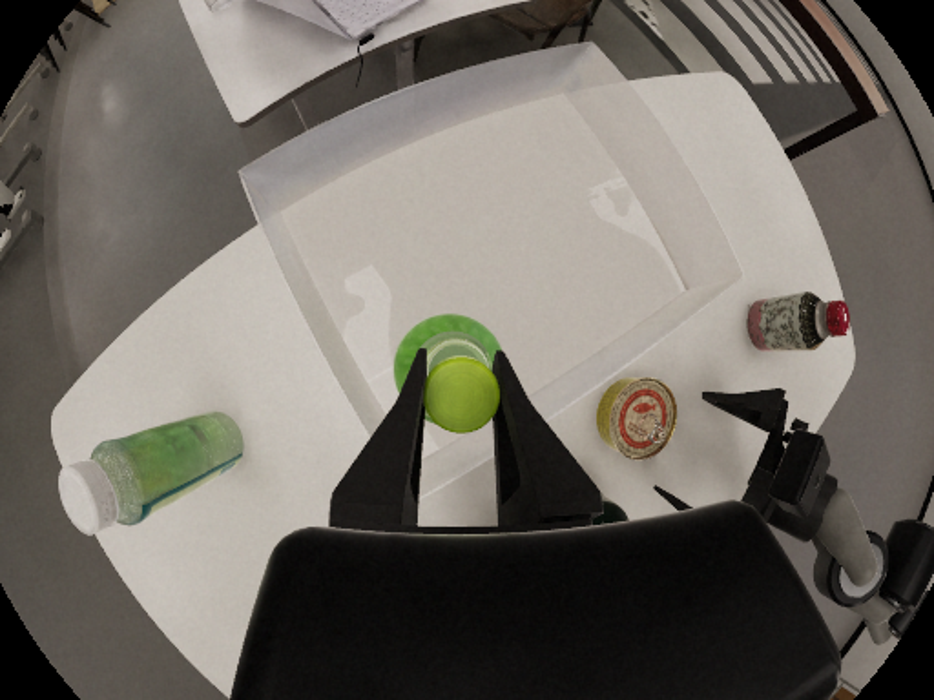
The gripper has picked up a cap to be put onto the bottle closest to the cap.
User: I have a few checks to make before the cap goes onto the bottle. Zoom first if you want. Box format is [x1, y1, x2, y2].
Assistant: [370, 310, 560, 500]
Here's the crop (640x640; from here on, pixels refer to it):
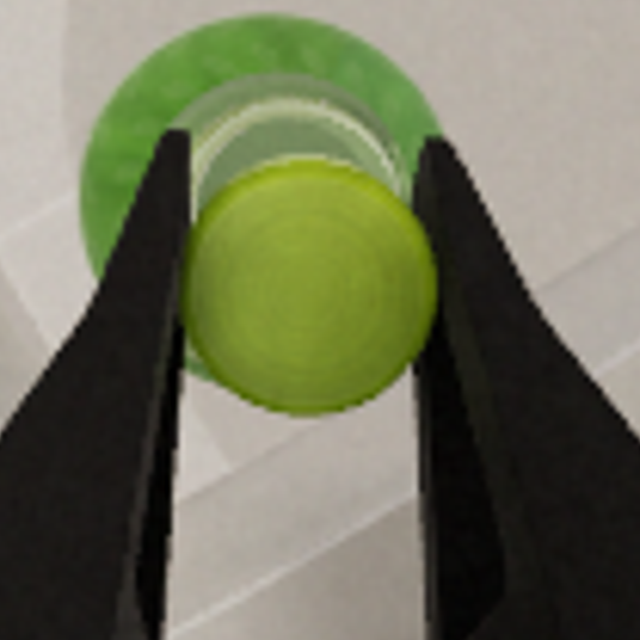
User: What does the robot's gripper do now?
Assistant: Swing the cap's rear end 3 degrees right, pivoting on its leading end. Move the cap 7.3 mm up in the image. Then guide it straight on.
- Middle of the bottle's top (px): (298, 217)
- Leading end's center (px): (304, 279)
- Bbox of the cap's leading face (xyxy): [180, 155, 427, 400]
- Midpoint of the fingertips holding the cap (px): (304, 159)
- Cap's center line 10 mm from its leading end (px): (308, 290)
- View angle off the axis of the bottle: 6 degrees
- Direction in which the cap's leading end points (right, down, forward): [-0.06, -0.01, 1.00]
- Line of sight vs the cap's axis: 8 degrees
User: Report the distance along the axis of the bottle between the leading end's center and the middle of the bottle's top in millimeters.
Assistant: Hard to tell from nearly end-on: roughly 0 to 8 mm. A look from the side would settle it.
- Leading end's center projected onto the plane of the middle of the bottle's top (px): (301, 276)
